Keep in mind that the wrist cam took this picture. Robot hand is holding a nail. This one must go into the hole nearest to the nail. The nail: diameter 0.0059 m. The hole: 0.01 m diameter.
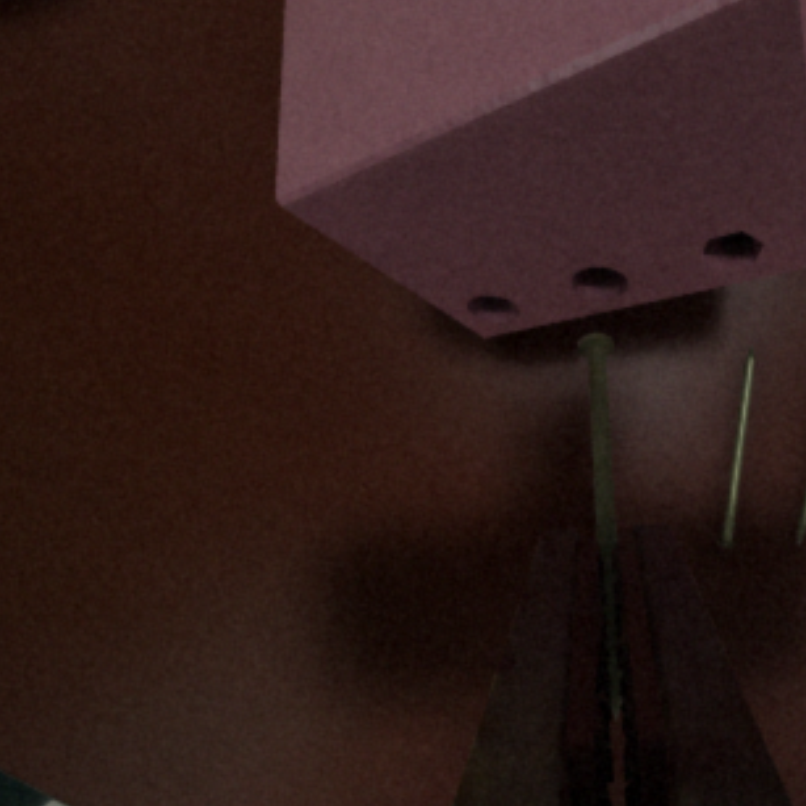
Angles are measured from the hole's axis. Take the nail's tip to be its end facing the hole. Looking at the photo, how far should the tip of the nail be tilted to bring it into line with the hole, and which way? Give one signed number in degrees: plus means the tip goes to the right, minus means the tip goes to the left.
4°
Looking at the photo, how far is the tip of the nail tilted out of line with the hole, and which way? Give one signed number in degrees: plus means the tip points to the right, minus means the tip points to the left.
-4°
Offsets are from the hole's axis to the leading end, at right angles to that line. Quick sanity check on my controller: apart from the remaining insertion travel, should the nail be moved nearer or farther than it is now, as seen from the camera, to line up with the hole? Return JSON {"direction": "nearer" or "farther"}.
{"direction": "farther"}
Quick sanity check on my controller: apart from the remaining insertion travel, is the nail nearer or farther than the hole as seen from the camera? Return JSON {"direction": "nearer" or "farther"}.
{"direction": "nearer"}
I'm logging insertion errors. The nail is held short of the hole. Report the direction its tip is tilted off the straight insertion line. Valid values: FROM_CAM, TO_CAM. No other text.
FROM_CAM
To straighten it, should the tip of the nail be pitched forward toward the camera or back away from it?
The tip should be pitched forward toward the camera.
